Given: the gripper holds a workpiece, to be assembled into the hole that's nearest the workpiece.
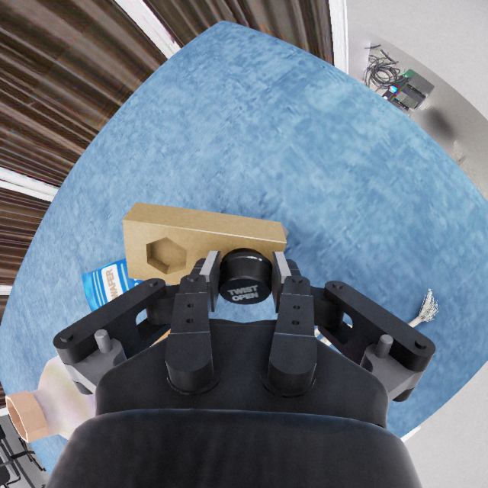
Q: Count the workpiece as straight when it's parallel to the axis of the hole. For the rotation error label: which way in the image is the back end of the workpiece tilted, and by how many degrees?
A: Left, 4°

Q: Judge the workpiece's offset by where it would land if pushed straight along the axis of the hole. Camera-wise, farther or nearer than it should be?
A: Nearer

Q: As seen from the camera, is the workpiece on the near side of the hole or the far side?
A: near

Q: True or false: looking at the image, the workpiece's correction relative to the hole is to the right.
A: False

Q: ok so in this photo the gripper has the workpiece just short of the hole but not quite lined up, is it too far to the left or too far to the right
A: too far to the right

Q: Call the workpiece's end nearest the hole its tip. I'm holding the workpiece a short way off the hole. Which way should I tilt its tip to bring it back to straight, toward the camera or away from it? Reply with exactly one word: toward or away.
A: away
